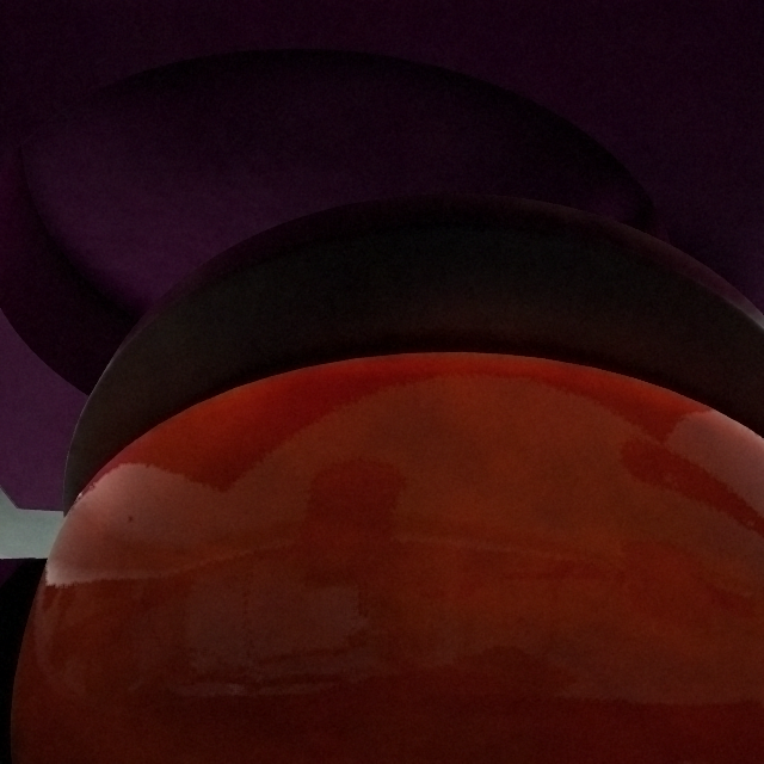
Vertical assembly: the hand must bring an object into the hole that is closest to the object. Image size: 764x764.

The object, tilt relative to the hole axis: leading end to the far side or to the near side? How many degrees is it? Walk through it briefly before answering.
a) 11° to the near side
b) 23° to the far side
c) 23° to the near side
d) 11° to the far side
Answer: If it were straight, the object would be seen about 69° from end-on
It's seen about 46° from end-on
Its tail end leans 69 - 46 = 23° to the near side, so its leading end points to the far side
Answer: b
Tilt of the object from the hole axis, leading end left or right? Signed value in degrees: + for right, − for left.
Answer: 2
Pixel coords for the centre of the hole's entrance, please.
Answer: (332, 330)
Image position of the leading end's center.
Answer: (443, 530)
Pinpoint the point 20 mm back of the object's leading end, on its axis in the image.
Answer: (443, 710)
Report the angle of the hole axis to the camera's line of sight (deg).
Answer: 56°
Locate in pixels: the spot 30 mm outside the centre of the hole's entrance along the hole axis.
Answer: (313, 587)
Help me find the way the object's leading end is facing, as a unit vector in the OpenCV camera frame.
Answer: [0.06, -0.58, 0.81]
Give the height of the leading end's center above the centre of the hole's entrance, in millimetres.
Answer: 23.7 mm
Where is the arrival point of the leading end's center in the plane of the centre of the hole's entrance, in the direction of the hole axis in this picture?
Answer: (441, 335)
